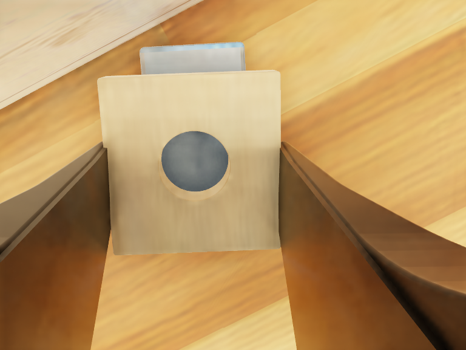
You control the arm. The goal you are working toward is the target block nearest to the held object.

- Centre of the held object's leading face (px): [194, 159]
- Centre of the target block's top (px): [199, 152]
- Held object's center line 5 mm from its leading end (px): [193, 163]
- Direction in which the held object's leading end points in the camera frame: [-0.06, -0.24, 0.97]
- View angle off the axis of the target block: 9.2°
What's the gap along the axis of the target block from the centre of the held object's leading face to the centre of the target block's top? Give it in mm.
Can't tell exactly from nearly end-on: roughly 3 to 19 mm. A side view would help.
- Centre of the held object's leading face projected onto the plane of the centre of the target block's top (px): [196, 150]
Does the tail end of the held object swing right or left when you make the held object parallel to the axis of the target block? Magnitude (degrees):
Left, 0.9°
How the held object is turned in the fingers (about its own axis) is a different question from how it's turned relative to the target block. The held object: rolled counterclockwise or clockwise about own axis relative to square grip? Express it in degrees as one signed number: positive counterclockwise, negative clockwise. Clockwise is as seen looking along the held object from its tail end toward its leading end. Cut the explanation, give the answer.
+2.0
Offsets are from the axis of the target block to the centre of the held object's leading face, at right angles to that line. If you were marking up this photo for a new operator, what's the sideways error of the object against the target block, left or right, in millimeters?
Left, 1 mm
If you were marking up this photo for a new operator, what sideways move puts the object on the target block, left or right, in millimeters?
Right, 1 mm
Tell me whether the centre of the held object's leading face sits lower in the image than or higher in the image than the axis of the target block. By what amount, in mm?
0 mm
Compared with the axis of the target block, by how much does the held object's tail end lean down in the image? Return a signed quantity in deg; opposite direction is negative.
+2.4
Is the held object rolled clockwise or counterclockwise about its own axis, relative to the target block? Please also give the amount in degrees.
Clockwise, 1.9°
